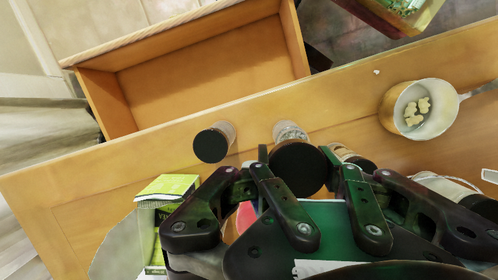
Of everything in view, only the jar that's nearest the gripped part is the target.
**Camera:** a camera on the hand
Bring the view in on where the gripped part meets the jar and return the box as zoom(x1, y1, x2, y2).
zoom(220, 90, 350, 220)
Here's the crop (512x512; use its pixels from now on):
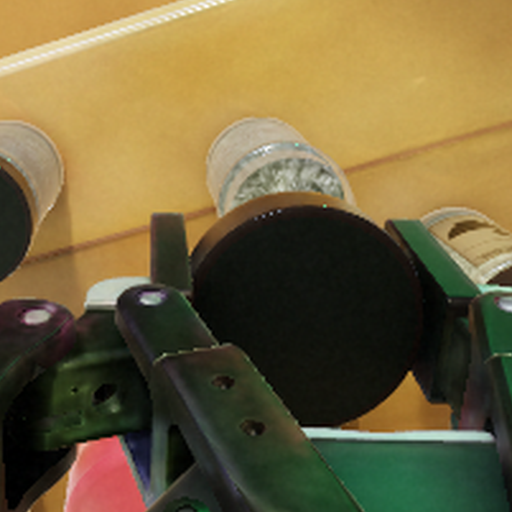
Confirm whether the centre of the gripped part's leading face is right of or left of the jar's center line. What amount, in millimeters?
Left, 15.3 mm
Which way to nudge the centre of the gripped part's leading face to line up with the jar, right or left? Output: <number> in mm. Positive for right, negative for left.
+15.3
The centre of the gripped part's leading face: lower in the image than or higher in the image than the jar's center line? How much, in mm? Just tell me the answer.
Higher, 6.0 mm
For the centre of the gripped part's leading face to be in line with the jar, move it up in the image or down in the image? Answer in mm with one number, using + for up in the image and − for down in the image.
-6.0
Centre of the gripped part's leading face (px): [291, 299]
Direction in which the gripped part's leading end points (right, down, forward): [0.04, -0.23, 0.97]
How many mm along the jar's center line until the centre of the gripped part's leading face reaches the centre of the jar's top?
Hard to tell from this far: about 79 to 106 mm. A closer look would settle it.
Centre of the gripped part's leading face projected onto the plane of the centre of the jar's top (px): [239, 191]
